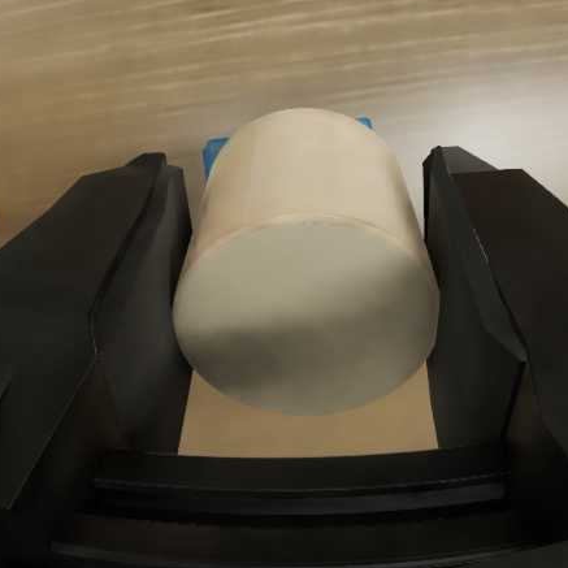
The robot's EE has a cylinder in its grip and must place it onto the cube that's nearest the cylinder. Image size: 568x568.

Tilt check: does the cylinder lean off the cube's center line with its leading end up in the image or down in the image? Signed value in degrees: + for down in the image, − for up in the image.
-26
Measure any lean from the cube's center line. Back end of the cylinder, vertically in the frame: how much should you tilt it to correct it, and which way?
26°, up
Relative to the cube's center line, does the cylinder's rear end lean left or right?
left
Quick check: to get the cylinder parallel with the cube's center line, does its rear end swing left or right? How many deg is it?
3° right
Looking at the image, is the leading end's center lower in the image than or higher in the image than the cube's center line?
higher
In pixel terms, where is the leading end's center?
[306, 199]
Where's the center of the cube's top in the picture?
[298, 209]
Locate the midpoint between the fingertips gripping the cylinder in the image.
[306, 231]
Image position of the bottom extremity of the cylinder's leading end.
[305, 278]
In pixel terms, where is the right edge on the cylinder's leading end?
[404, 200]
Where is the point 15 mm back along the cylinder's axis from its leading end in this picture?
[306, 257]
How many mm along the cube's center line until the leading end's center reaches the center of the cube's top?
Unclear when looking along the axis: probably 8 to 19 mm. A look from the side would help.
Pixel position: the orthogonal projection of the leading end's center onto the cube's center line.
[303, 216]
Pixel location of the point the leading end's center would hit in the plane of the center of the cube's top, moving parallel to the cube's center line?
[301, 194]
